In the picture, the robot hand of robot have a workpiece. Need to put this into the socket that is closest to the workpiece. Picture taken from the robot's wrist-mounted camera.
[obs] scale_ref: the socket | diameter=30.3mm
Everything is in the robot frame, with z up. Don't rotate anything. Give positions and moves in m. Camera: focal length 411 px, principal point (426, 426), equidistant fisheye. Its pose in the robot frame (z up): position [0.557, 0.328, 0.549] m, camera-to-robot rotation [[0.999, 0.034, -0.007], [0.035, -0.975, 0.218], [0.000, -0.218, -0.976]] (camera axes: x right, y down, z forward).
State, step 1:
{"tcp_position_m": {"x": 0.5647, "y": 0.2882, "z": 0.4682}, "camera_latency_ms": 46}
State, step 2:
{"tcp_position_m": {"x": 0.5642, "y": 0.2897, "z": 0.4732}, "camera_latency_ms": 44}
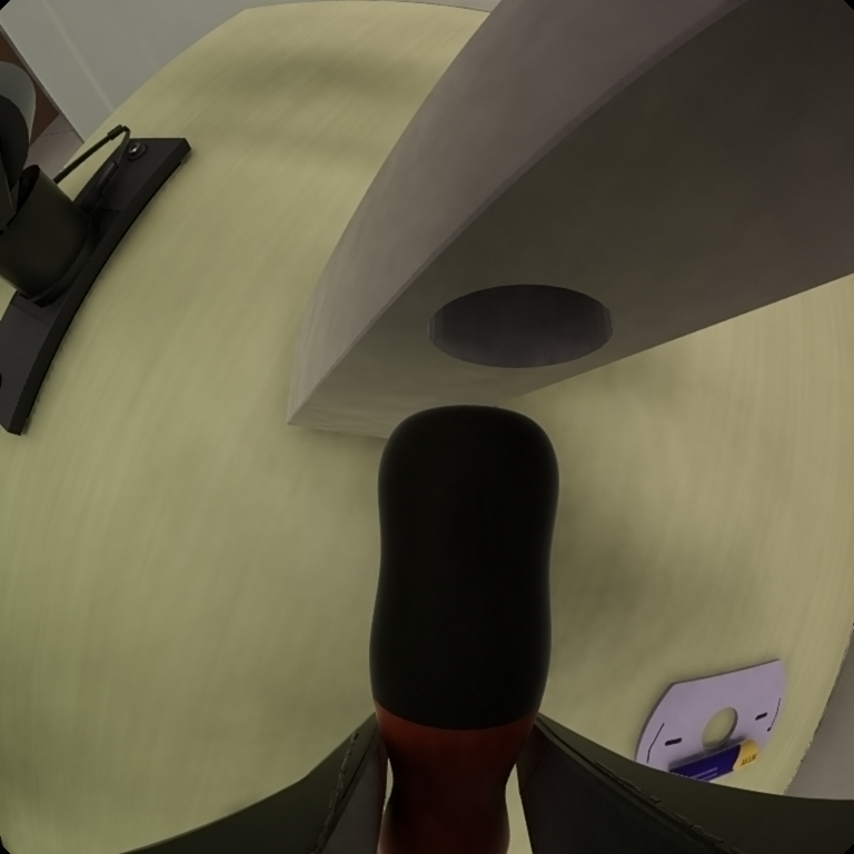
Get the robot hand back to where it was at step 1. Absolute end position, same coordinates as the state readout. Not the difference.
{"x": 0.5647, "y": 0.2882, "z": 0.4682}

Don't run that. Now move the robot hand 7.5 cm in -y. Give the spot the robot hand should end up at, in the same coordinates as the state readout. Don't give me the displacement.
{"x": 0.5642, "y": 0.2147, "z": 0.4732}
